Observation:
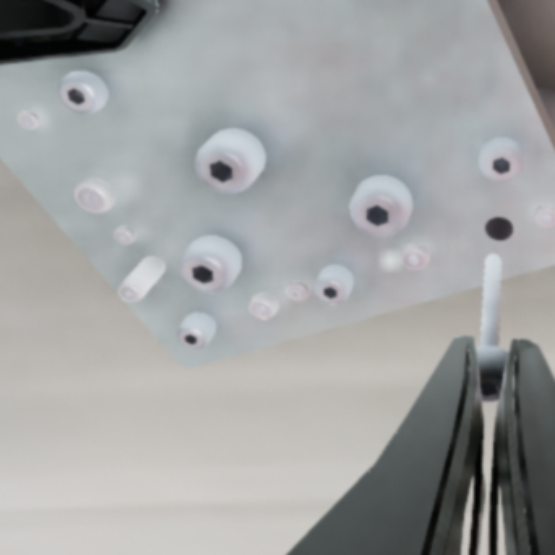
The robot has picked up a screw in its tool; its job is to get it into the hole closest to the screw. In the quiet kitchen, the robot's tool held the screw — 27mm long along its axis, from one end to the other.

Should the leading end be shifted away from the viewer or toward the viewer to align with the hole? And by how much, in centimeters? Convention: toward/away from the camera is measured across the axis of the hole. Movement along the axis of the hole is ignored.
Away, 0.4 cm

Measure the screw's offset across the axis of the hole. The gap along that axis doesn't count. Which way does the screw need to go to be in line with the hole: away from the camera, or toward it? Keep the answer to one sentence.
It needs to go away from the camera.

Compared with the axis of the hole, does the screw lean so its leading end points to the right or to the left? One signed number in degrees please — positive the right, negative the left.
-3.4

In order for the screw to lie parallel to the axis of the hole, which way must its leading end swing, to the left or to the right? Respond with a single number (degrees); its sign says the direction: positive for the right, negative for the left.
3.4

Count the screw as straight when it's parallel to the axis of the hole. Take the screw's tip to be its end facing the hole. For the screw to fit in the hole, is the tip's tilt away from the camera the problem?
No

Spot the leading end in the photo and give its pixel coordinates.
[493, 259]

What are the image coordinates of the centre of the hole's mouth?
[499, 228]

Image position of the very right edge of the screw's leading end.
[502, 259]

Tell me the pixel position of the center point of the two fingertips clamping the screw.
[488, 375]

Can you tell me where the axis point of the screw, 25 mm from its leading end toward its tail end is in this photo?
[488, 375]

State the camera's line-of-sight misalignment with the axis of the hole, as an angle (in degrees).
37.2 degrees

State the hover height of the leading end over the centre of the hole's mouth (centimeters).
1.5 cm

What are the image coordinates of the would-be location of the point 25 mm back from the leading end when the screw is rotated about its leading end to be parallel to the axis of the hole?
[479, 365]

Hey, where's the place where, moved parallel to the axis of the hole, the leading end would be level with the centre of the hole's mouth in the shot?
[499, 212]

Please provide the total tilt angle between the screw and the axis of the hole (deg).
5.8 degrees
